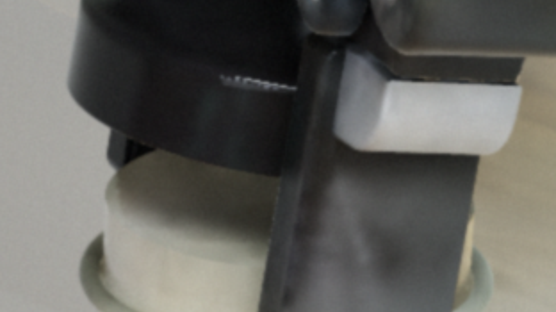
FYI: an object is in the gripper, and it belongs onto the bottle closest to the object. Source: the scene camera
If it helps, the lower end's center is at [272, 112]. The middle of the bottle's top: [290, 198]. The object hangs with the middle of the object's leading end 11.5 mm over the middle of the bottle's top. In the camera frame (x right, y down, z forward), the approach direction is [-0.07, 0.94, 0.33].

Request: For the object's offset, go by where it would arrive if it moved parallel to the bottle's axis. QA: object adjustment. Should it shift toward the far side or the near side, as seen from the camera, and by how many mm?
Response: Far side, 1.3 mm
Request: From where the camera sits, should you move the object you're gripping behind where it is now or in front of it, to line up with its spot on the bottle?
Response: Behind
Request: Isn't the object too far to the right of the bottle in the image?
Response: No
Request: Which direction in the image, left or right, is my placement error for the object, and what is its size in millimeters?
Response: Left, 2.6 mm
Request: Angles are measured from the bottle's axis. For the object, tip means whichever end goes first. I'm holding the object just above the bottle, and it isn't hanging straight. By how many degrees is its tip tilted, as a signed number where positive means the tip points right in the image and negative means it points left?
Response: -7°
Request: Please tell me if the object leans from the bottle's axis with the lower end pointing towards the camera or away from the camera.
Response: Towards
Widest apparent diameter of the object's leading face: 415 px
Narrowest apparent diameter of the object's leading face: 123 px
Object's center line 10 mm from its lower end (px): [285, 34]
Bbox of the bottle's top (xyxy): [105, 133, 471, 269]
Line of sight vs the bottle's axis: 68°
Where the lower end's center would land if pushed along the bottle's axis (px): [268, 201]
